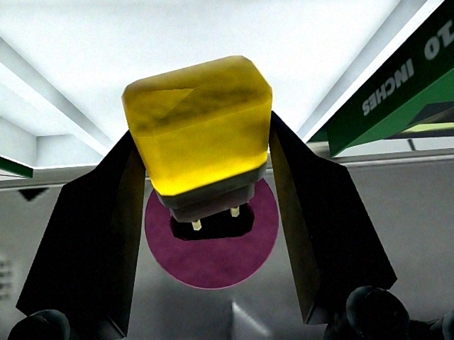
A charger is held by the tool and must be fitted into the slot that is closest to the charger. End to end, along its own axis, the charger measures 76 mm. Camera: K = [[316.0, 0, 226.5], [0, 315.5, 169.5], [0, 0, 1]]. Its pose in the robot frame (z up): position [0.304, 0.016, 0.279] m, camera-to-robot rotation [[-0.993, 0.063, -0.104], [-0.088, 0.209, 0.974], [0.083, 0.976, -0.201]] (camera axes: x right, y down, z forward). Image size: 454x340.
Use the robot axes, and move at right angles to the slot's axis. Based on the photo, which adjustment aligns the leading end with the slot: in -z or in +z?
-z

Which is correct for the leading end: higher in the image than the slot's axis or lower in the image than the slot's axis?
Lower

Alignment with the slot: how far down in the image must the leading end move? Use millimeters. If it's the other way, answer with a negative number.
-1.3

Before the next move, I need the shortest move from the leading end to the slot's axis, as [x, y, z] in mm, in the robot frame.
[2.1, 0.1, -1.5]

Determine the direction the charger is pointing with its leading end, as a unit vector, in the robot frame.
[-0.09, 0.90, 0.42]

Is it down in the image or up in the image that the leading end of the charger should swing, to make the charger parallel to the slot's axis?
Up

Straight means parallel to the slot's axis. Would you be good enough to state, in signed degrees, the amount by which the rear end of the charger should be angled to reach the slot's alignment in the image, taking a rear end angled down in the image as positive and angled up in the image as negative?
+24°

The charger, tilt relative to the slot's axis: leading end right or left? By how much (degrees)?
Right, 4°

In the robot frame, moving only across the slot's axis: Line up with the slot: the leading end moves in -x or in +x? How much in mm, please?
+x, 2.1 mm

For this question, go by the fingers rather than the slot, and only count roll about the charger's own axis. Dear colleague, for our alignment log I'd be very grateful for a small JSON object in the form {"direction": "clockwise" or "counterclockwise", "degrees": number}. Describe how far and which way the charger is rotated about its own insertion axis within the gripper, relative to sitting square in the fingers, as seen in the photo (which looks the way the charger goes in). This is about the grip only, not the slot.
{"direction": "counterclockwise", "degrees": 16}

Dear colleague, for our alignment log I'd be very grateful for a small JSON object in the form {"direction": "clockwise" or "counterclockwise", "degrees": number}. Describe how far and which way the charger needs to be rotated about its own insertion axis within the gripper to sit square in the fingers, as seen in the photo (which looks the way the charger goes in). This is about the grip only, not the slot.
{"direction": "clockwise", "degrees": 16}

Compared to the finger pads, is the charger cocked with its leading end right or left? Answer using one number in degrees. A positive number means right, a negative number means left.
1

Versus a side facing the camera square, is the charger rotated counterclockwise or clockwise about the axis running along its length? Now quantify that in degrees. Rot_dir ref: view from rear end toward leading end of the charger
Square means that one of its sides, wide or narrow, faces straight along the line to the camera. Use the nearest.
Counterclockwise, 11°

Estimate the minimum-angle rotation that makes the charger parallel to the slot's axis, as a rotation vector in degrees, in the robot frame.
[-25, -2, -2]

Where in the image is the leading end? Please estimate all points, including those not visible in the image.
(216, 221)

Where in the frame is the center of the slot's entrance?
(211, 218)

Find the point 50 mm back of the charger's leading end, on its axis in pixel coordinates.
(205, 150)

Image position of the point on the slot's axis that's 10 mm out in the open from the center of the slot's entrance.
(211, 217)

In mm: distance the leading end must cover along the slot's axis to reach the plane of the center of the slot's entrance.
Can't tell exactly from nearly end-on: probably 0 to 13 mm. A look from the side would settle it.

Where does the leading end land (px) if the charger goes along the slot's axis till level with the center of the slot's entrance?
(216, 221)
